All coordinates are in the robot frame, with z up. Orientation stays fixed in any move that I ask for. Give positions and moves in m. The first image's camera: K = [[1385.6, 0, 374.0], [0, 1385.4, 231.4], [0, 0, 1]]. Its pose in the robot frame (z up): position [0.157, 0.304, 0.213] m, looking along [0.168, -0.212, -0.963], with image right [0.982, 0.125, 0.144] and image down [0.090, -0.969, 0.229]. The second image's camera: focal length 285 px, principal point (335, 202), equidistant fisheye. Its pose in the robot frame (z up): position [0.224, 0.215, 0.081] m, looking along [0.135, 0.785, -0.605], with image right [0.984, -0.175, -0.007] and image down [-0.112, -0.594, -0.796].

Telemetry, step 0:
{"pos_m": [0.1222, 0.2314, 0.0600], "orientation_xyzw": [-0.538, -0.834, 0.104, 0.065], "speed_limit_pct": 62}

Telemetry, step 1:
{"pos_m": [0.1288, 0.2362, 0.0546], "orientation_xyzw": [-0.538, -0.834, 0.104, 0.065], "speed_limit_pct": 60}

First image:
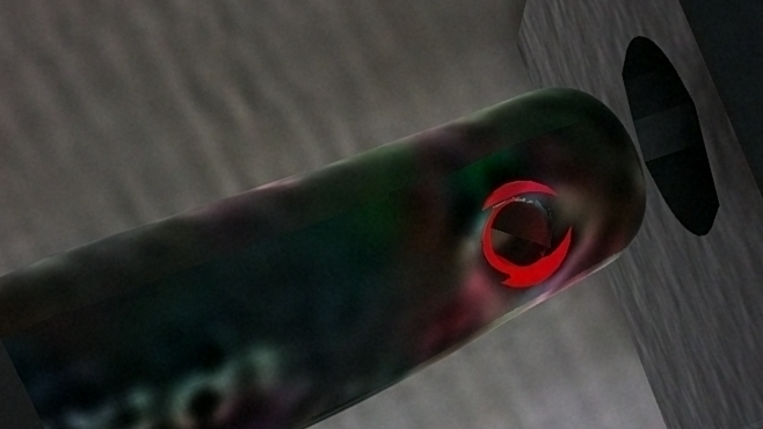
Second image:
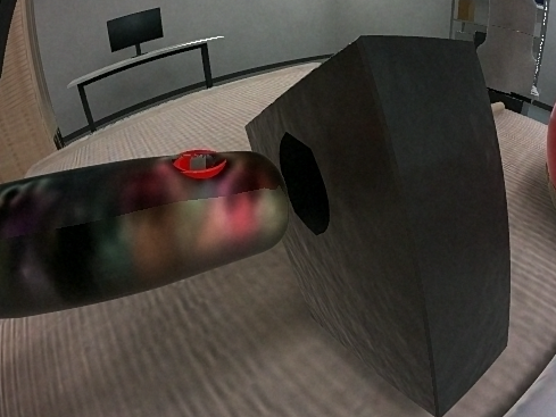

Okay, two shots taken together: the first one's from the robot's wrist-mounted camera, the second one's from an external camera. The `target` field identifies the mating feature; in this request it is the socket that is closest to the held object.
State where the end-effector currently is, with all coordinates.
[0.1288, 0.2362, 0.0546]

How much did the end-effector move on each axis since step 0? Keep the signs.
[0.0066, 0.0048, -0.0054]
